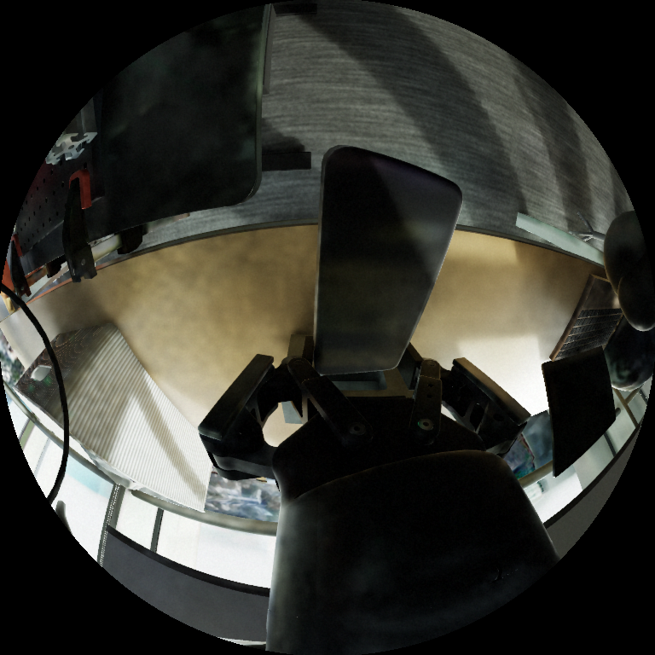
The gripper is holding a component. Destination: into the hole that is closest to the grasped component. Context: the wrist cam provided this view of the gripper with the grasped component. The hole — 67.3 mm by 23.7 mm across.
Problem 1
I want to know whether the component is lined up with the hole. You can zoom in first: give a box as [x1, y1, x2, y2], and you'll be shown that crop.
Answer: [180, 130, 520, 470]
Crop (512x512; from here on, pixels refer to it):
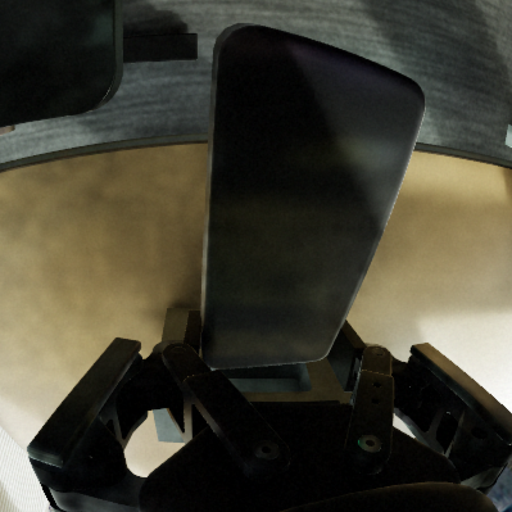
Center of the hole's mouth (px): [250, 375]
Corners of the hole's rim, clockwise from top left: [190, 357], [305, 359], [312, 391], [188, 390]
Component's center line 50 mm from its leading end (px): [280, 282]
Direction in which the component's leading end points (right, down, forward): [-0.04, 0.67, 0.75]
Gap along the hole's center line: 20.6 mm
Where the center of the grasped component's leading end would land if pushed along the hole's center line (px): [257, 376]
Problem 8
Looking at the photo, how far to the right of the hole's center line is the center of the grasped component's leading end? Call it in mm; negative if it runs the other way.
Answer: 4.2
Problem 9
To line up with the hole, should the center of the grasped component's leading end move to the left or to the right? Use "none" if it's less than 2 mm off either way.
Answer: Left
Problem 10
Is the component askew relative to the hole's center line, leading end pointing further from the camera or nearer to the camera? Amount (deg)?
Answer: Further, 11 degrees
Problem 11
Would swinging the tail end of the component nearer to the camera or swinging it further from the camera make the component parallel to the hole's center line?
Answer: Further
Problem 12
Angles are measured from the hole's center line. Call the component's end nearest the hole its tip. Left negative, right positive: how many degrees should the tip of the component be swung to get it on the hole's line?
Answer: 2°
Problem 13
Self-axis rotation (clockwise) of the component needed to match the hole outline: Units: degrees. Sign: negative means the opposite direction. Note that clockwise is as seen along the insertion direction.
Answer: 5
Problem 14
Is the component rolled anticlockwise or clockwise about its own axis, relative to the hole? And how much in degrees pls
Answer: Anticlockwise, 5 degrees
